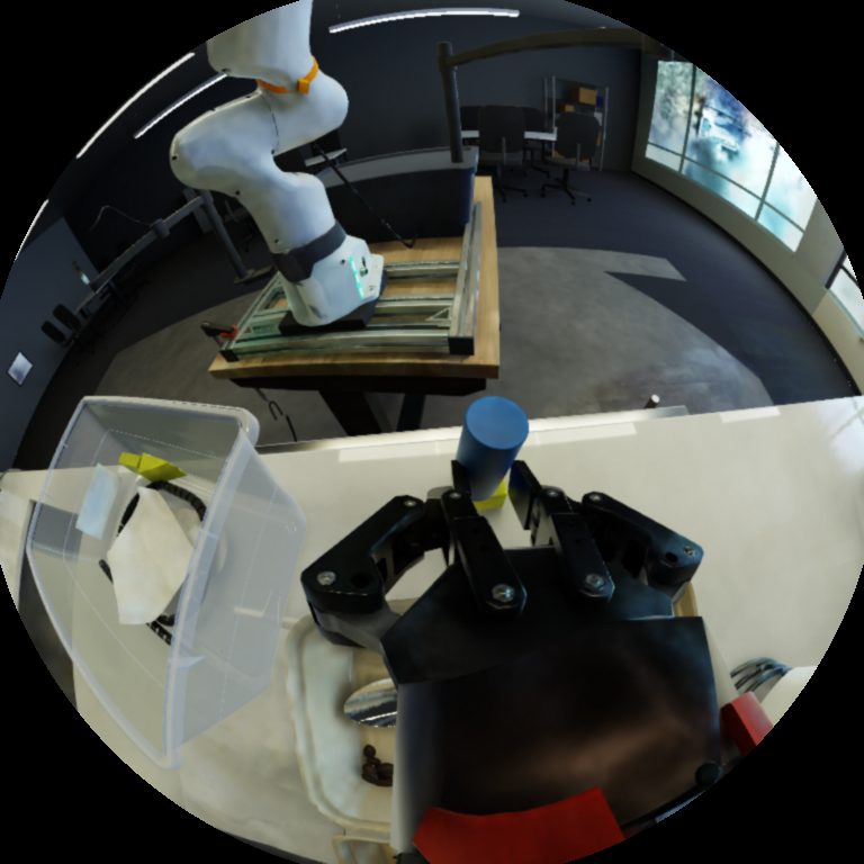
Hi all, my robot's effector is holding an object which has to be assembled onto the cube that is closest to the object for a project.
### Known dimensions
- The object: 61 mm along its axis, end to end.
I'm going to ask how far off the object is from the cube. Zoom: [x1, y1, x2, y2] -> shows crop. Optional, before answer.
[400, 400, 530, 530]
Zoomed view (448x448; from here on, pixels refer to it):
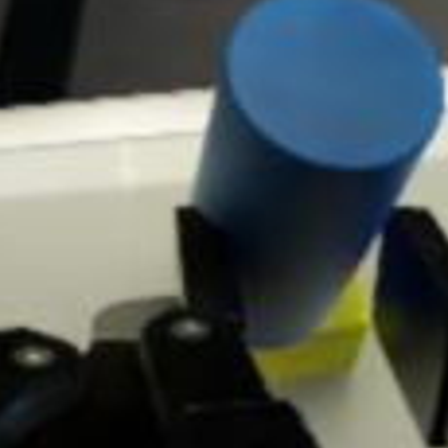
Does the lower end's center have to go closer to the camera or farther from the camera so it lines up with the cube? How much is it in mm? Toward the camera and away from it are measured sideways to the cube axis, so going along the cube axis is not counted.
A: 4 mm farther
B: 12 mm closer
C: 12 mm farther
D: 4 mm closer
A
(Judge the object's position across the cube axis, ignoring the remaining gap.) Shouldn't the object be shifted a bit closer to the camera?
No
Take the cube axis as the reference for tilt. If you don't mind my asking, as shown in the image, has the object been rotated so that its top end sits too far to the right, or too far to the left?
Its top end sits 10° too far to the right.
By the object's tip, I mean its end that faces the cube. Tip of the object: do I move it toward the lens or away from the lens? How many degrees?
Away from the lens, 4°
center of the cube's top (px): (282, 265)
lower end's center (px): (259, 272)
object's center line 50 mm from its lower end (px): (325, 118)
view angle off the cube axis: 22°
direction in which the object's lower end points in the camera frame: [-0.06, 0.55, 0.83]
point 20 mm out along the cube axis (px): (286, 220)
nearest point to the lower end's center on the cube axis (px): (283, 253)
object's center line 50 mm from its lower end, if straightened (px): (262, 134)
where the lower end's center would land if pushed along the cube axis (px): (258, 284)
